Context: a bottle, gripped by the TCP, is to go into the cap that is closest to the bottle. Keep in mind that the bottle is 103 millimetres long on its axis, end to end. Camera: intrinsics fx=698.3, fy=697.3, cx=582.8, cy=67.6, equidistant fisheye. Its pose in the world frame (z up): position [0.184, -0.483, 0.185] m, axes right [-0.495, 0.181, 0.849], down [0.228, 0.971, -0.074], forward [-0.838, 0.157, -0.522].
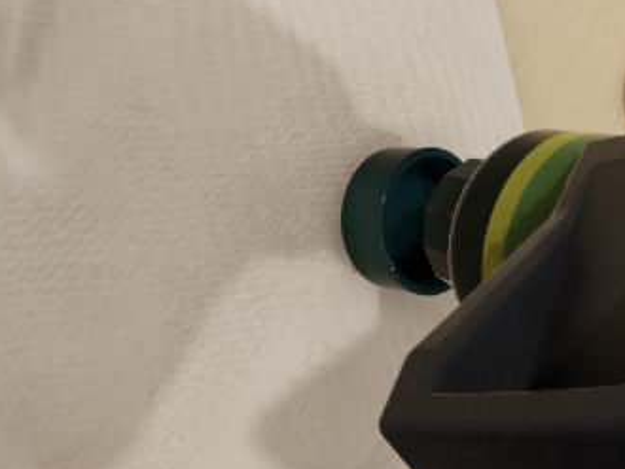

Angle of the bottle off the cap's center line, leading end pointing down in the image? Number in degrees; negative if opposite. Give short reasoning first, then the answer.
Leading end at (477, 224)
10 mm back along its center line: (505, 232)
If it were straight, that would be at (510, 227)
The difference has a component of 5.3 px down in the image
At about 4.28 px/mm, that's 5.3 / 4.28 = 1.2 mm
Its back end leans asin(1.2 / 10) = 7° that way, so its leading end points up in the image
Answer: -7
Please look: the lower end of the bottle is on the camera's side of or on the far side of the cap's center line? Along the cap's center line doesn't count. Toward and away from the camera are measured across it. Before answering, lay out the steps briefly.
Leading end at (477, 224), cap at (435, 222)
Gap along the axis ≈ 16.2 mm
Pushed straight in, it lands at (429, 220)
Its miss has a component of 5.9 px towards the camera
Scale that way ≈ 2.7 px/mm
Offset = 5.9 / 2.7 = 2.2 mm
Answer: camera's side
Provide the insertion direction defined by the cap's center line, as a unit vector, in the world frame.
[0.00, 0.00, -1.00]
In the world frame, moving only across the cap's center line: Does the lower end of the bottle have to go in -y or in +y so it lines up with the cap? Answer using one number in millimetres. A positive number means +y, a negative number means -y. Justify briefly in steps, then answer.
Move down in the image ≈ 0.3 mm, along [0.45, 0.90, 0.00]
Move away from the camera ≈ 2.2 mm, along [-0.90, 0.45, 0.00]
y: 0.3 × 0.9 + 2.2 × 0.45 = 1.3 mm
Answer: 1.3
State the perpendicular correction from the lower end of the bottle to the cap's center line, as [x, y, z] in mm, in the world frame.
[-1.8, 1.2, 0.0]
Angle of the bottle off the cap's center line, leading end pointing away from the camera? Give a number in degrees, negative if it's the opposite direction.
8
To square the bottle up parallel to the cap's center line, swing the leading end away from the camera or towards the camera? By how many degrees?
8° towards
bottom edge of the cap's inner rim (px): (430, 288)
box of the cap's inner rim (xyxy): [385, 155, 477, 288]
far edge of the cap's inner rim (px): (478, 225)
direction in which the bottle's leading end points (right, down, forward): [-0.76, -0.02, 0.65]
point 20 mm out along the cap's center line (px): (495, 227)
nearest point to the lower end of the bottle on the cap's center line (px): (483, 226)
